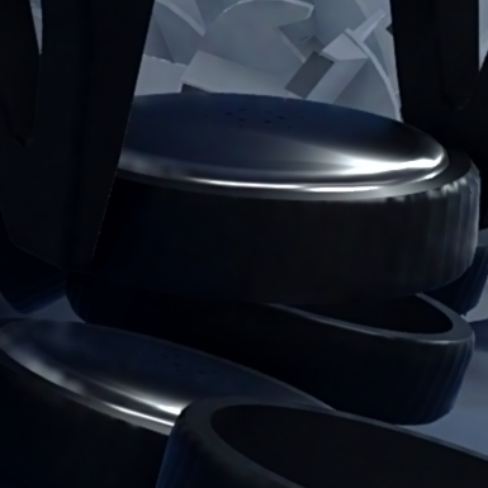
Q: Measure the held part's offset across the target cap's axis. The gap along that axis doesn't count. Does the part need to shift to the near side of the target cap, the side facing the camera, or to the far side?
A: far

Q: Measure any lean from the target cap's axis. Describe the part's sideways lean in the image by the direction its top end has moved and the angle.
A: Left, 13°

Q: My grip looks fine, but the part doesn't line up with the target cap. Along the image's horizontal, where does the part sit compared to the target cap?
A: To the right of it.

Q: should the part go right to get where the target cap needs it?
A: no

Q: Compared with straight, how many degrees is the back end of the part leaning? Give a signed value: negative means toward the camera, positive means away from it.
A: -6°

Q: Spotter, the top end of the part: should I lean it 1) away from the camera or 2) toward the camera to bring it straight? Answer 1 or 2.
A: 1

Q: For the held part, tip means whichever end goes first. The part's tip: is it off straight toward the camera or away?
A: Away, by 6°.
